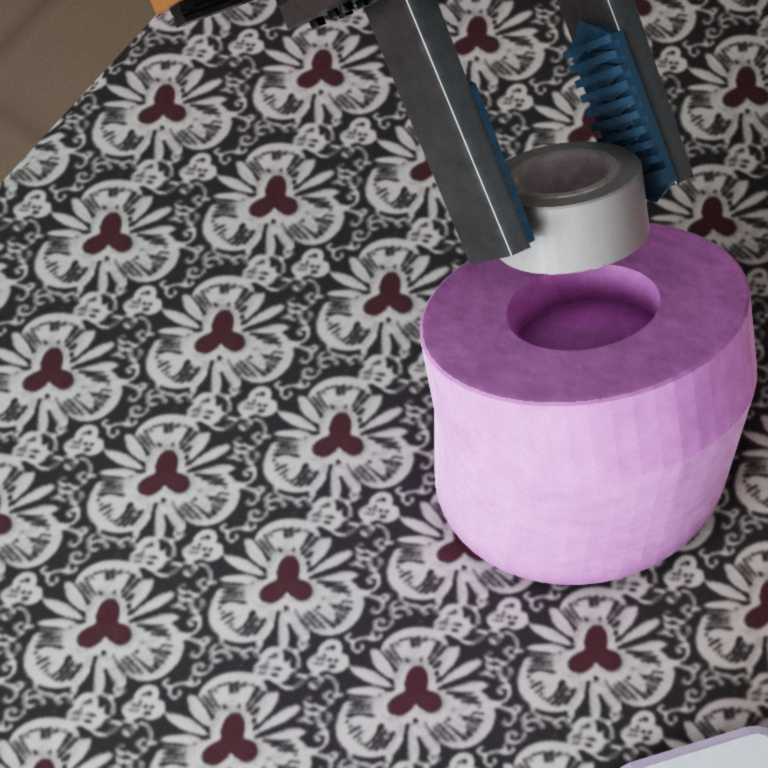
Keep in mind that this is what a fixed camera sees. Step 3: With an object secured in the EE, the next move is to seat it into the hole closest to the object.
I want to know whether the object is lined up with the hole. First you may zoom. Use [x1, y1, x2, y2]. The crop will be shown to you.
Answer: [448, 70, 768, 390]
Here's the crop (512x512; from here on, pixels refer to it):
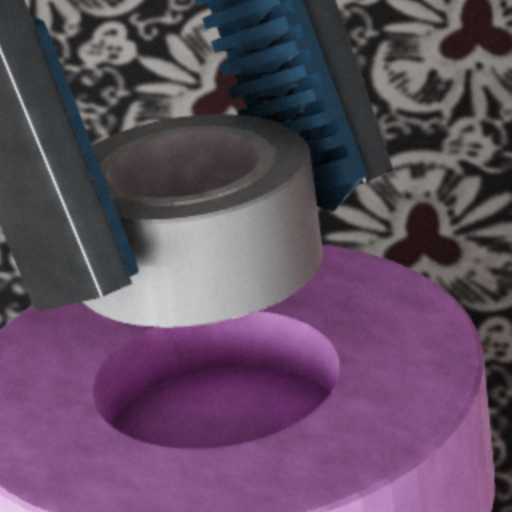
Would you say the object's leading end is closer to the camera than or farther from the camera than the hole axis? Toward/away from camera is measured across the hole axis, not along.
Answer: Farther
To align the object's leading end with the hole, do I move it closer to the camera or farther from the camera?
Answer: Closer
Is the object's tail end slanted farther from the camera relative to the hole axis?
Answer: Yes
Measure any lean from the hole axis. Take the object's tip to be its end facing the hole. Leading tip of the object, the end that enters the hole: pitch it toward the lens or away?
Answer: Away
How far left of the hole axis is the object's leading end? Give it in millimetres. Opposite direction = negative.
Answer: 0
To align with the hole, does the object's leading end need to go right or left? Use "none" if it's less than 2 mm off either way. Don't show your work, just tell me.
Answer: none
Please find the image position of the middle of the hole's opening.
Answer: (215, 377)
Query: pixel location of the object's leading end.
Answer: (198, 270)
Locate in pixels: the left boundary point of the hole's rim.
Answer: (92, 395)
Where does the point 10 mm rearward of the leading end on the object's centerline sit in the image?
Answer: (190, 214)
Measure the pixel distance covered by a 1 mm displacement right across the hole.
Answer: 6.2
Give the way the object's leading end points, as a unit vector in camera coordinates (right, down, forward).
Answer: [0.17, 0.86, 0.48]
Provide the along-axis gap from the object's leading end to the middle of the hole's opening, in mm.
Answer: 19
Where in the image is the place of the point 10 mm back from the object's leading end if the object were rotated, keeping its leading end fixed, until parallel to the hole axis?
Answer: (191, 217)
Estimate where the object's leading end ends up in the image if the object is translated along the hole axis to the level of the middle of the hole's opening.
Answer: (213, 371)
